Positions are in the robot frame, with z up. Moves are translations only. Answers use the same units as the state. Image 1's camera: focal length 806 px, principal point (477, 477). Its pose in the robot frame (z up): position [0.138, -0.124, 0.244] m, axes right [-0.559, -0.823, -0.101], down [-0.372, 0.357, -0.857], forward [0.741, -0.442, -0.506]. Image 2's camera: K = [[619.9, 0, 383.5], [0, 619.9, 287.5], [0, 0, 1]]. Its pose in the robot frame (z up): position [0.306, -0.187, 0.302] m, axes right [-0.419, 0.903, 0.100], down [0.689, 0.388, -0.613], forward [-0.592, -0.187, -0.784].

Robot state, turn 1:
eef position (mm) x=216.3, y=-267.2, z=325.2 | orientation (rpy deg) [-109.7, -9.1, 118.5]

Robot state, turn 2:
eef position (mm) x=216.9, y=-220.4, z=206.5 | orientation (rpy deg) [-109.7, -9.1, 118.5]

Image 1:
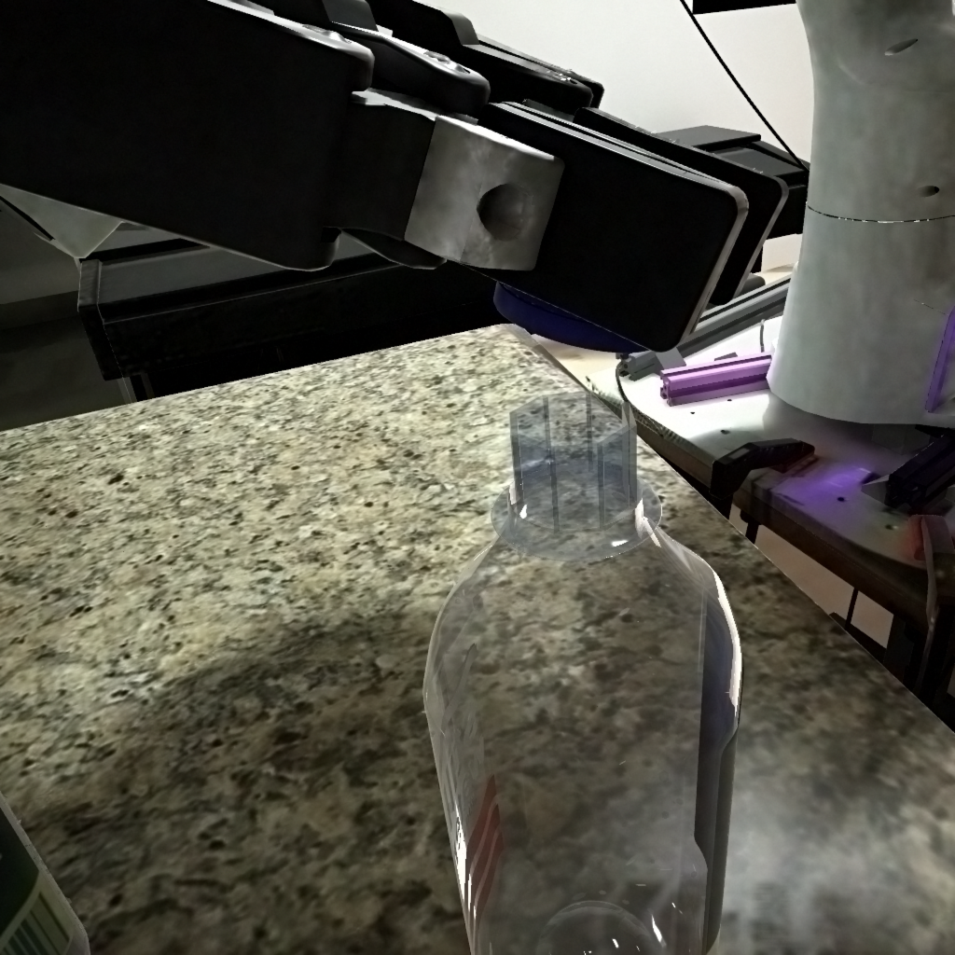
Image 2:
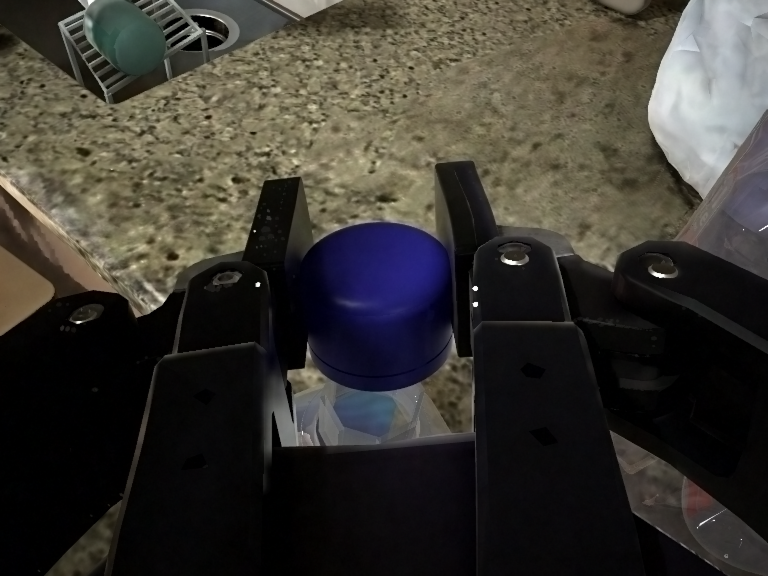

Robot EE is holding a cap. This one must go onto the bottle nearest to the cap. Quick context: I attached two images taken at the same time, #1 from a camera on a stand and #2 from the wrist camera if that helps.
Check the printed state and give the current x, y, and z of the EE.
x=216.9, y=-220.4, z=206.5
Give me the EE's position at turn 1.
x=216.3, y=-267.2, z=325.2
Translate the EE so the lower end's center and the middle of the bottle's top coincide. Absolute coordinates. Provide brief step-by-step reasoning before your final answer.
Now at x=216.9, y=-220.4, z=206.5
Move by x=1.9, y=1.0, z=-19.2
x: 216.9 + 1.9 = 218.8
y: -220.4 + 1.0 = -219.4
z: 206.5 - 19.2 = 187.3
So: x=218.8, y=-219.4, z=187.3
